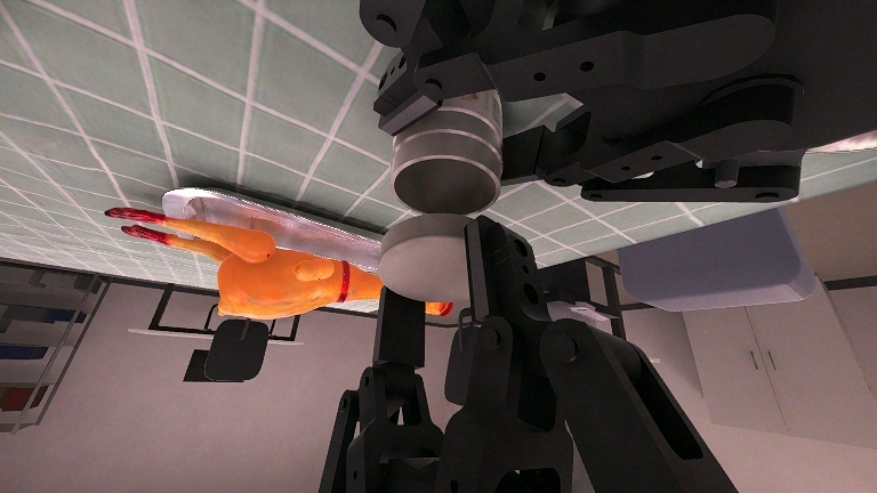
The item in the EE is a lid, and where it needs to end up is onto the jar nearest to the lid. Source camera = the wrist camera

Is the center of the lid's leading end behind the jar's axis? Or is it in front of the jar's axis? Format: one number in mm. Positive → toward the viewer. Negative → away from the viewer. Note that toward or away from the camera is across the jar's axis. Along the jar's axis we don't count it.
-16.3

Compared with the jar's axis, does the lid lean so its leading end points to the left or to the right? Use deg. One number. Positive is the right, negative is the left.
-2.7

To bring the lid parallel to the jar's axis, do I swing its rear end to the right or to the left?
left

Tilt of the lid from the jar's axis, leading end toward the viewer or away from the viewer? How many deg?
14.4° away
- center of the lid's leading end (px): (440, 253)
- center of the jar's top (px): (444, 192)
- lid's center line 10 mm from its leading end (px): (440, 273)
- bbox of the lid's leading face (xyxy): [380, 212, 501, 282]
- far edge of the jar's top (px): (443, 218)
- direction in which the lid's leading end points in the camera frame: [0.01, -0.80, 0.59]
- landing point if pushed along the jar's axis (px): (443, 211)
